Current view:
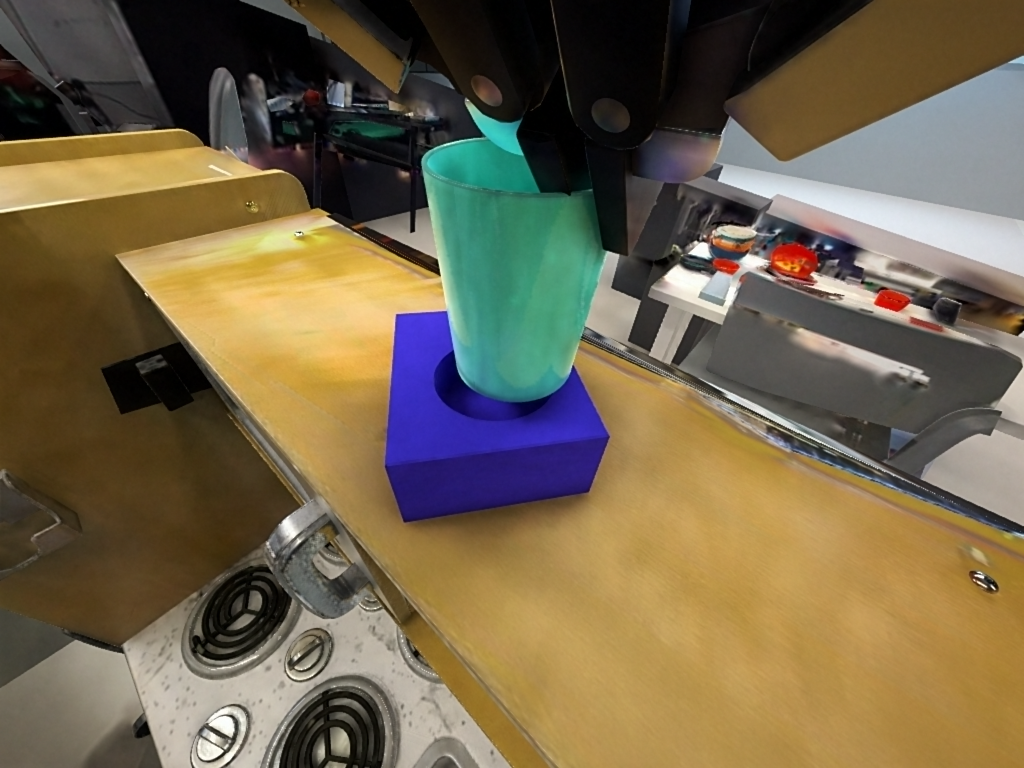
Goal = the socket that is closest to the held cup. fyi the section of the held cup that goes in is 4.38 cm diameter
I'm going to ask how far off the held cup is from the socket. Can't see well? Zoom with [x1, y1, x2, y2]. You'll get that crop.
[270, 170, 690, 590]
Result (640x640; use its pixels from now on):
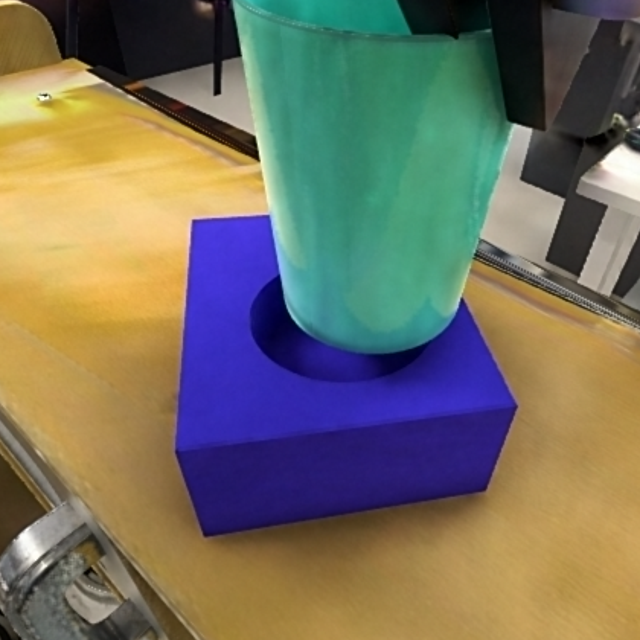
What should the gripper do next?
Tilt the held cup's top 2° away from the viewer, pivoting on its leading end. Move the held cup 0.69 cm to the left and 0.11 cm away from the viewer. Then slide it straight in.
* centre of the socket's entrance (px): [343, 312]
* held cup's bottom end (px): [371, 292]
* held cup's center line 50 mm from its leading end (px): [381, 80]
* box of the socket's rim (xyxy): [249, 259, 434, 382]
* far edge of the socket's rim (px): [346, 258]
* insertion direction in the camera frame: [-0.05, 0.73, 0.68]
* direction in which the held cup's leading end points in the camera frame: [-0.03, 0.71, 0.71]
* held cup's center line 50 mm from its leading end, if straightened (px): [386, 77]
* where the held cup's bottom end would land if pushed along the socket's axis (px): [370, 317]
